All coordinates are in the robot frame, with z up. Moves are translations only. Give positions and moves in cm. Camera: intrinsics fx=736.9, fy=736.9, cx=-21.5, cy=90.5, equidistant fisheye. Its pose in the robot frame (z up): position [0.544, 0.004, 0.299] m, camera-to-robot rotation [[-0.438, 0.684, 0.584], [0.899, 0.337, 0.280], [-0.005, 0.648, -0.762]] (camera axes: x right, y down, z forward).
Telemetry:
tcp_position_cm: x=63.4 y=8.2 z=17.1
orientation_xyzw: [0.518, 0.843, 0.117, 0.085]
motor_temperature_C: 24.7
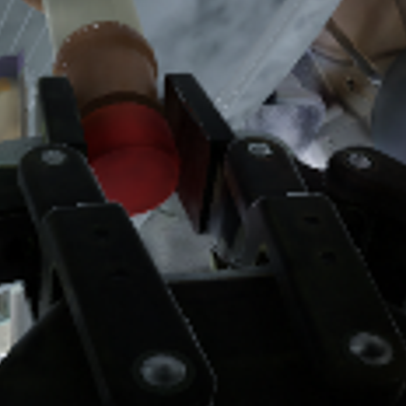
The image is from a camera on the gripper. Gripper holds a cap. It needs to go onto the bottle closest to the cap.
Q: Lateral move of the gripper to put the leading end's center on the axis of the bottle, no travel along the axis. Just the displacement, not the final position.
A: x=-0.2 y=-0.1 z=0.0
